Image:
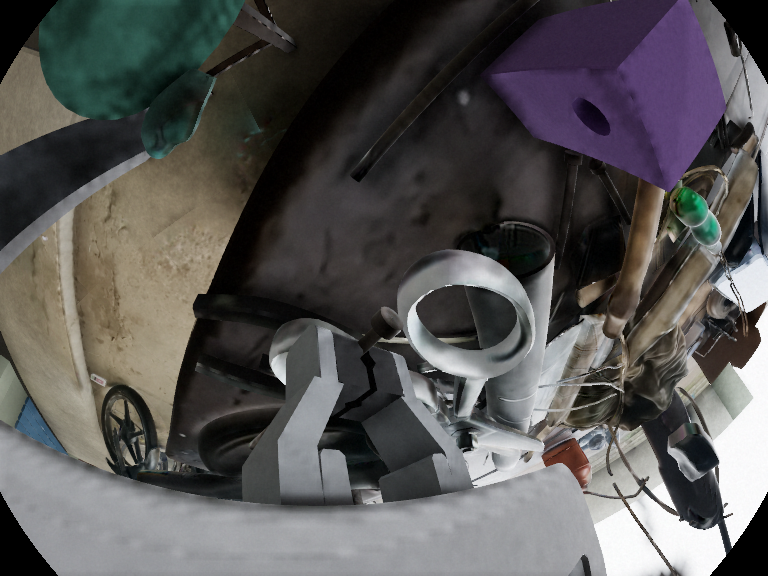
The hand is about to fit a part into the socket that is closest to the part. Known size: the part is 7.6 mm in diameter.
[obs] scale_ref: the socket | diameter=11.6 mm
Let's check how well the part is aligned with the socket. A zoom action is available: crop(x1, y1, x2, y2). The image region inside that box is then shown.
crop(280, 20, 660, 400)
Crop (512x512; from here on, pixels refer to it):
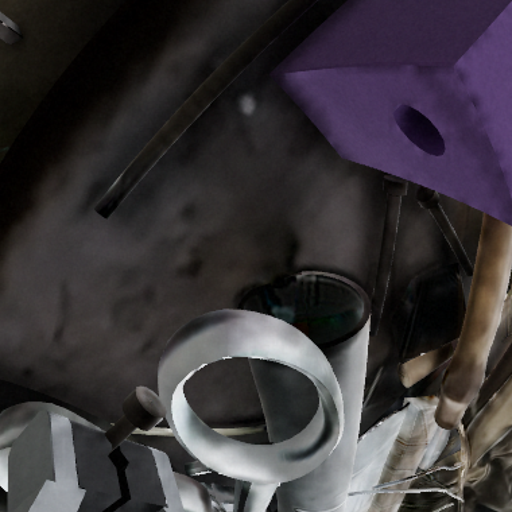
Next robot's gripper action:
Shift the part 1.9 mm to the far side. Then push it straight in.
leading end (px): [151, 401]
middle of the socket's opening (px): [418, 130]
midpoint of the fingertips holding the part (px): [87, 442]
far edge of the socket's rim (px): [409, 140]
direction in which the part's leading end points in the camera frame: [0.63, -0.66, -0.41]
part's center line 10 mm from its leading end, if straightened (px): [119, 432]
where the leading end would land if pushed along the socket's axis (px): [421, 126]
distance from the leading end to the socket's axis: 1.9 mm
